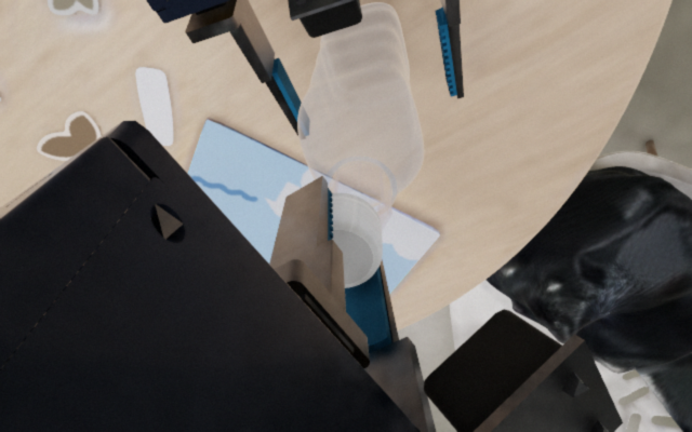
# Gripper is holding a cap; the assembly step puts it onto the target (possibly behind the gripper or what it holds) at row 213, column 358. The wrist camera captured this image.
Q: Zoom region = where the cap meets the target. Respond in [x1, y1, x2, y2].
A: [290, 110, 450, 270]
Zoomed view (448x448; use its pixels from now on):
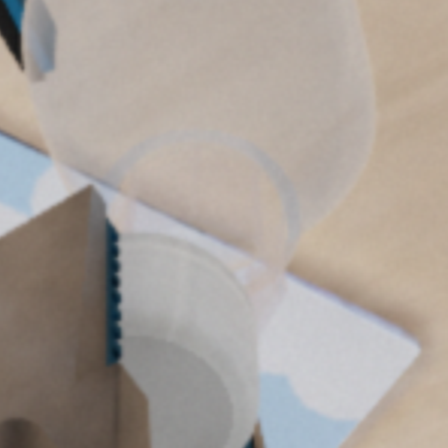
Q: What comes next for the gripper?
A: Tilt the cap's back end 5° further from the camera, pivoting on its leading end. Shift the cap 6.8 mm to the right and 2.7 mm nearer to the camera. Then slide it straight on.
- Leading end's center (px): (142, 320)
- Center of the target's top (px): (191, 290)
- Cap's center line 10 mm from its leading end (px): (138, 361)
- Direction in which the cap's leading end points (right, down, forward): [0.05, -0.55, 0.83]
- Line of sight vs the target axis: 38°
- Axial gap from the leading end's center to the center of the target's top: 4.3 mm
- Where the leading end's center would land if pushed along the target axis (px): (144, 301)
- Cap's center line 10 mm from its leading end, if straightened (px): (138, 366)
